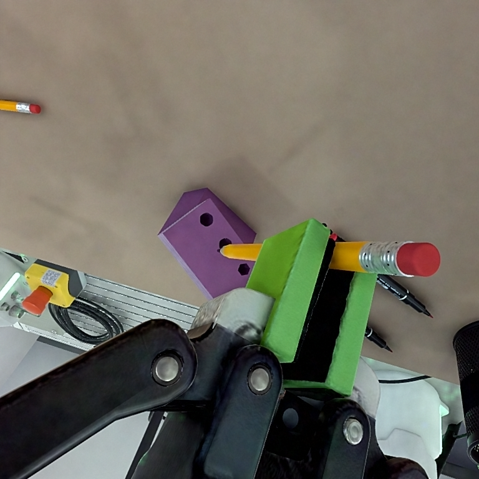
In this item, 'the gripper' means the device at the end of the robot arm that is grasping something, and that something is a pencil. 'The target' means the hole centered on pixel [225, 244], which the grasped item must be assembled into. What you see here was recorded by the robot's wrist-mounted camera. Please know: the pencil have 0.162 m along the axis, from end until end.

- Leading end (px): [218, 250]
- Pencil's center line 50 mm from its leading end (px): [243, 251]
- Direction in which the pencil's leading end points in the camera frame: [-0.30, 0.02, 0.95]
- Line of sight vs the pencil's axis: 14.3°
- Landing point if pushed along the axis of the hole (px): [212, 250]
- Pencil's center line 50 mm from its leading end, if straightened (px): [241, 251]

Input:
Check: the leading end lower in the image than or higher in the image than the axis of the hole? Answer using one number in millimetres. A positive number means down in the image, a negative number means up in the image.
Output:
+3.6

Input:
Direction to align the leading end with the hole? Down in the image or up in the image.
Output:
Up

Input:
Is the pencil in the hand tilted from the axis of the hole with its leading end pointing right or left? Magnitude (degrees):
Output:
Left, 1.3°
